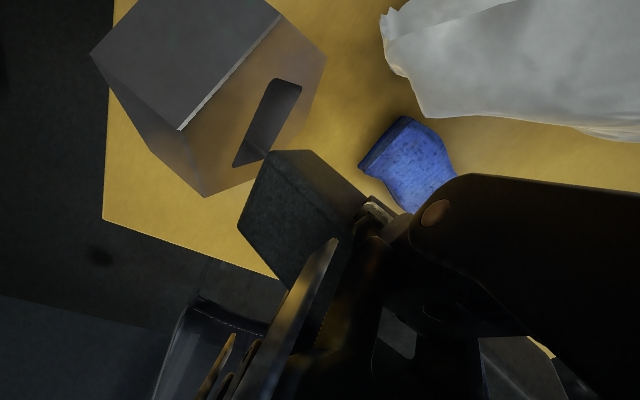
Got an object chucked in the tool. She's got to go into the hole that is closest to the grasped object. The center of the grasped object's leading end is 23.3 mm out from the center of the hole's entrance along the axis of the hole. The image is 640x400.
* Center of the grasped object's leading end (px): (271, 186)
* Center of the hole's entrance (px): (267, 127)
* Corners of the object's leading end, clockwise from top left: (265, 147), (308, 147), (274, 211), (233, 225)
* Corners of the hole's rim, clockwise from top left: (272, 75), (304, 87), (264, 159), (229, 169)
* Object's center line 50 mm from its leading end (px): (339, 256)
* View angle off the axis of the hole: 64.5°
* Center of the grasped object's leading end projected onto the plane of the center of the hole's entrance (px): (238, 158)
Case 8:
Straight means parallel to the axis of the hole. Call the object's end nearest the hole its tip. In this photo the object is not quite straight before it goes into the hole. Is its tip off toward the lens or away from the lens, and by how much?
Away from the lens, 14.2°
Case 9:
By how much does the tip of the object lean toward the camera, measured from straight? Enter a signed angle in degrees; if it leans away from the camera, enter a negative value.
-14.2°
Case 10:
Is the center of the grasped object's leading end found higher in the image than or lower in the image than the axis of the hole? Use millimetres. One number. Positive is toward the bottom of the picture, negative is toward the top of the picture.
22.8
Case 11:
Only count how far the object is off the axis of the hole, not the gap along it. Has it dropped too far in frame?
Yes
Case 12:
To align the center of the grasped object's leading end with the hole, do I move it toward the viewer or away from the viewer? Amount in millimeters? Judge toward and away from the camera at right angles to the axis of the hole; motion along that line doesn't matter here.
Away, 3.0 mm
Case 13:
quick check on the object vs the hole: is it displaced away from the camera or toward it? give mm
toward the camera, 3.0 mm
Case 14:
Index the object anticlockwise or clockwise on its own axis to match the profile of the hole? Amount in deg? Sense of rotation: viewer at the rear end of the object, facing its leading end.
Clockwise, 2.3°
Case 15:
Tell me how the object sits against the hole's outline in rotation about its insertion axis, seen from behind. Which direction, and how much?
Counterclockwise, 2.3 degrees
